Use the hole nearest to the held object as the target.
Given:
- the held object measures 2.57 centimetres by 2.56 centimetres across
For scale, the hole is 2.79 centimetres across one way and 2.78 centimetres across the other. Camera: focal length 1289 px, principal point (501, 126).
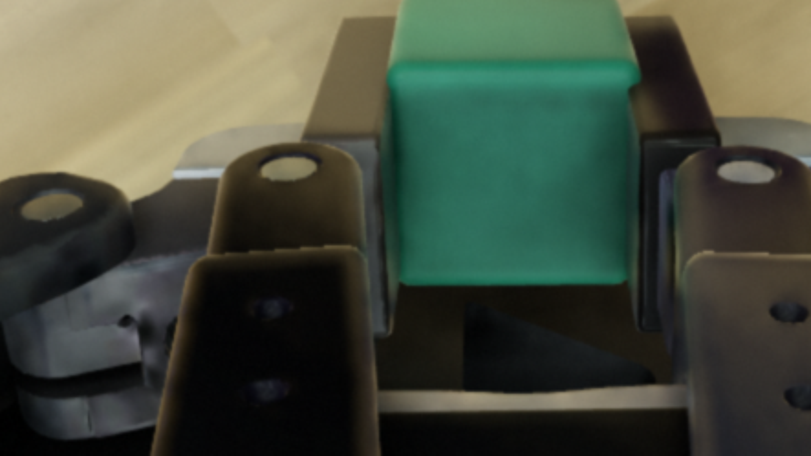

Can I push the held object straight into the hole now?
Not yet. Swing the held object's rear end 22 degrees right and 8 degrees away from the camera, pivoting on its leading end. Move the held object 14.6 mm right and 6.4 mm away from the camera. Then guide it straight in.
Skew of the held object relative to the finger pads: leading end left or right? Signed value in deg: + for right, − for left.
-1
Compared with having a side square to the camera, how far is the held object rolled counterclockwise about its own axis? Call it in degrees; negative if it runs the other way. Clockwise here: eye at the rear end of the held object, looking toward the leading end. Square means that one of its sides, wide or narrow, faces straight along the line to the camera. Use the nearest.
1
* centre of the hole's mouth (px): (566, 393)
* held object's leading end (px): (510, 234)
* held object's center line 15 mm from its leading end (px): (511, 115)
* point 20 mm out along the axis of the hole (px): (636, 262)
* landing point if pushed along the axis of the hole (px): (448, 360)
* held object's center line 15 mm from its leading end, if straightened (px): (565, 123)
